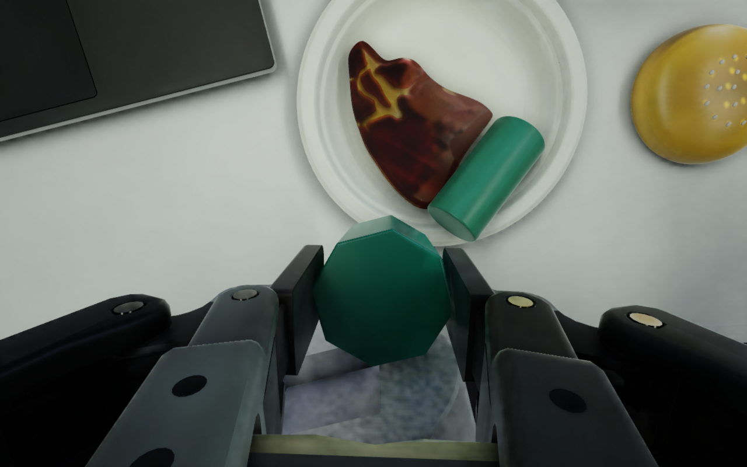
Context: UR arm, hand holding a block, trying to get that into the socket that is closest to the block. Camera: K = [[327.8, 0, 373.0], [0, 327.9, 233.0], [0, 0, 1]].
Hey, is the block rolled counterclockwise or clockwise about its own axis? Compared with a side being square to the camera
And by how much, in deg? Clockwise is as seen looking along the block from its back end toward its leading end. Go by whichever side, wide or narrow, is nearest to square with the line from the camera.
clockwise, 5°
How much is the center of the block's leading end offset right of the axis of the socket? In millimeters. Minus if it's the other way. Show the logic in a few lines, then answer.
Leading end at (396, 330), socket at (319, 382)
Gap along the axis ≈ 6.0 mm
Pushed straight in, it lands at (401, 346)
Its miss has a component of 88.7 px right
Scale that way ≈ 3.01 px/mm
Offset = 88.7 / 3.01 = 29.5 mm
So: 29.5
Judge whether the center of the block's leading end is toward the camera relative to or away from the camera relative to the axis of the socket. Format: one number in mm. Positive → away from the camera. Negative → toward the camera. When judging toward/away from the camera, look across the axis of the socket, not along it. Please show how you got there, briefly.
Leading end at (396, 330), socket at (319, 382)
Gap along the axis ≈ 6.0 mm
Pushed straight in, it lands at (401, 346)
Its miss has a component of 7.5 px away from the camera
Scale that way ≈ 1.46 px/mm
Offset = 7.5 / 1.46 = 5.1 mm
So: 5.1
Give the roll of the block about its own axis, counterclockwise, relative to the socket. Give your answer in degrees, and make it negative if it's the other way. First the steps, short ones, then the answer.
Across its leading end, its midline runs from (370, 336) to (423, 324)
Matched to the socket, that would run from (370, 337) to (423, 324)
So it's rolled about 2° clockwise
So: -2
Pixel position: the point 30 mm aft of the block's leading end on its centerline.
(374, 248)
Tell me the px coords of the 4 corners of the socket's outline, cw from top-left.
(279, 362), (378, 337), (380, 413), (230, 448)
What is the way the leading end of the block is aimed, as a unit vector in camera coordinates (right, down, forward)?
[0.26, 0.96, 0.14]
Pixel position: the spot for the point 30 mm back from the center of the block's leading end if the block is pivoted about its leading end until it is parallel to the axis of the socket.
(375, 248)
